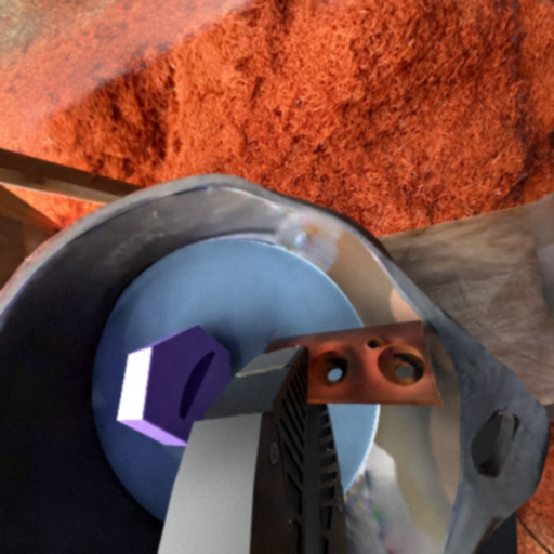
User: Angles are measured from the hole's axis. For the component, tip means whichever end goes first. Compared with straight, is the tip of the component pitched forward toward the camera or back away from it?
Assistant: The tip is pitched forward toward the camera.
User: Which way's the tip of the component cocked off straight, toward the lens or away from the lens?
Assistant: Toward
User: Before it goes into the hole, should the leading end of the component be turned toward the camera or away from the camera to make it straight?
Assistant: away
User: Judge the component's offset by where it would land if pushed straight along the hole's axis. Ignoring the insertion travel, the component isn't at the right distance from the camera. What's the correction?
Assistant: Bring it closer to the camera.
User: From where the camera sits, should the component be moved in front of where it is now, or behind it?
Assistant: in front
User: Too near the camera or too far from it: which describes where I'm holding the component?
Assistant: Too far from it.
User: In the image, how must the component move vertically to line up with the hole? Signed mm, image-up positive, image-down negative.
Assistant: -1.6 mm
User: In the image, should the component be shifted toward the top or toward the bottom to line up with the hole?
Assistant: Toward the bottom
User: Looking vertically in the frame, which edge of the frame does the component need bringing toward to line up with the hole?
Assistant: The bottom edge
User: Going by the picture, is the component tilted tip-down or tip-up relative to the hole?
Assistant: tip-up
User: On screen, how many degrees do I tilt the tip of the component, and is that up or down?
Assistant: 4.8°, down
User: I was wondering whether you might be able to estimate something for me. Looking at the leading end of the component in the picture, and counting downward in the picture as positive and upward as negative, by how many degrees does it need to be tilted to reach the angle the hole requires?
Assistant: +4.8°
